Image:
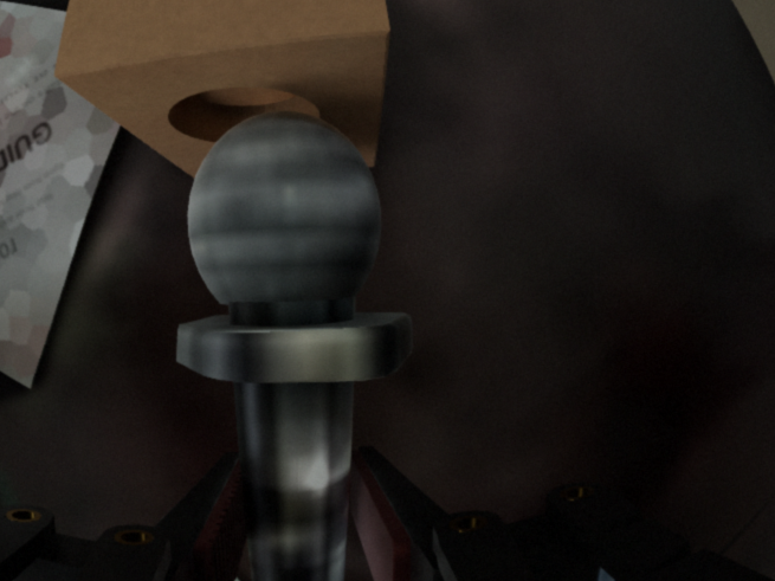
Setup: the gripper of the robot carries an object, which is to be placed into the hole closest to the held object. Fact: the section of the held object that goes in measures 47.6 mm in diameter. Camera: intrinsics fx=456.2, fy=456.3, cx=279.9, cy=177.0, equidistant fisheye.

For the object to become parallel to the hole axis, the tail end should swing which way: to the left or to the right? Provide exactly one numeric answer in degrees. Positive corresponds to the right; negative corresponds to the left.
0
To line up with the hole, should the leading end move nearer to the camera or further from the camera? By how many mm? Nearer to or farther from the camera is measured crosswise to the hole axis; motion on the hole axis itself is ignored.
Further, 15.3 mm
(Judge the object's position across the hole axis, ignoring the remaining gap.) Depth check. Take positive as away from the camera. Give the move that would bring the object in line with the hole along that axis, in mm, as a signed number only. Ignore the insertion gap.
+15.3
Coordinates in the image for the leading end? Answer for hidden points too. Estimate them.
x=281, y=117
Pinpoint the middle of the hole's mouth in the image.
x=243, y=120
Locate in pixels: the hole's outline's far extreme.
x=246, y=144
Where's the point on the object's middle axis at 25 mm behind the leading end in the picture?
x=283, y=199
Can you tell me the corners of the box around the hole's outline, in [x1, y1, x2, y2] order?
[167, 87, 319, 144]
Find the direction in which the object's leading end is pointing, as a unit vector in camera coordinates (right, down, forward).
[-0.03, -0.97, 0.23]
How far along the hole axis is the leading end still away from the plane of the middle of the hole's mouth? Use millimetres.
5.3 mm
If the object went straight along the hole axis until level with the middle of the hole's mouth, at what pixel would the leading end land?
x=281, y=100
